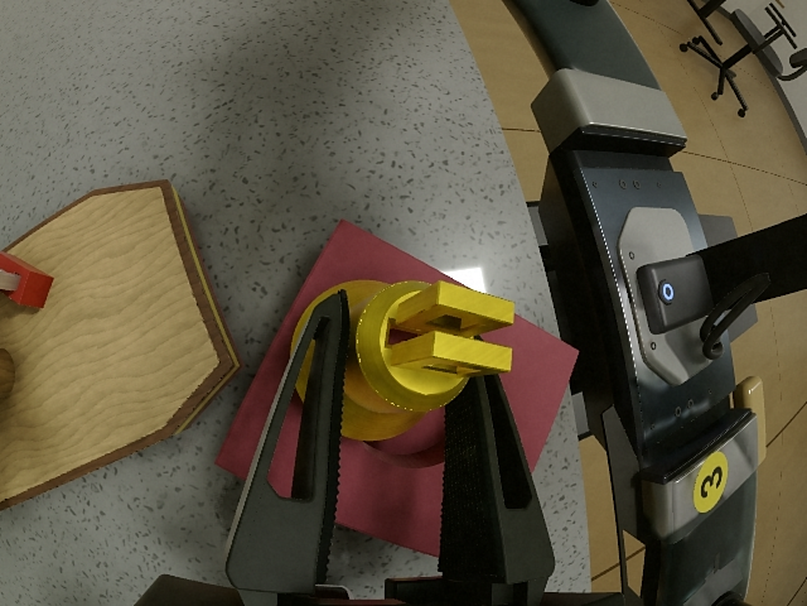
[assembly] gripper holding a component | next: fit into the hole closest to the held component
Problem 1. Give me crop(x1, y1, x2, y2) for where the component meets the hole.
crop(140, 130, 560, 550)
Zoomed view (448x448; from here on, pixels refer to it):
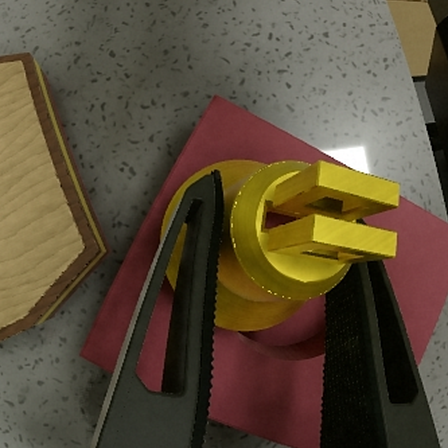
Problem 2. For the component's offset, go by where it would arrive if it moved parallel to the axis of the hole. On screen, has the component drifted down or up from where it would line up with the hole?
Up
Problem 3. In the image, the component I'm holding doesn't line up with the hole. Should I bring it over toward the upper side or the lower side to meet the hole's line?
lower
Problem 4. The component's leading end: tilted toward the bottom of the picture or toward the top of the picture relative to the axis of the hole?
down
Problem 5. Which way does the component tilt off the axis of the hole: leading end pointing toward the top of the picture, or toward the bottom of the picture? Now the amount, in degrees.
down, 4°
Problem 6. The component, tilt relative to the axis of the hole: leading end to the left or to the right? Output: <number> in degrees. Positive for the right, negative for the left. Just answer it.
-11
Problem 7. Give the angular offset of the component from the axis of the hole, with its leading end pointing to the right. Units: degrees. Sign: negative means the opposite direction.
-11
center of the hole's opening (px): [297, 282]
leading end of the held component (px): [247, 243]
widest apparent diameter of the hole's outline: 158 px
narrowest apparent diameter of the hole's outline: 153 px
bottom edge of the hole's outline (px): [297, 360]
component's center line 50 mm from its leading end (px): [330, 219]
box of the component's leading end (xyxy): [160, 159, 323, 330]
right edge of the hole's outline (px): [371, 280]
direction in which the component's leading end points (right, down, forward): [-0.40, 0.23, 0.89]
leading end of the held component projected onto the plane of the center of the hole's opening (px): [243, 244]
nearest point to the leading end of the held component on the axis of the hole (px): [305, 284]
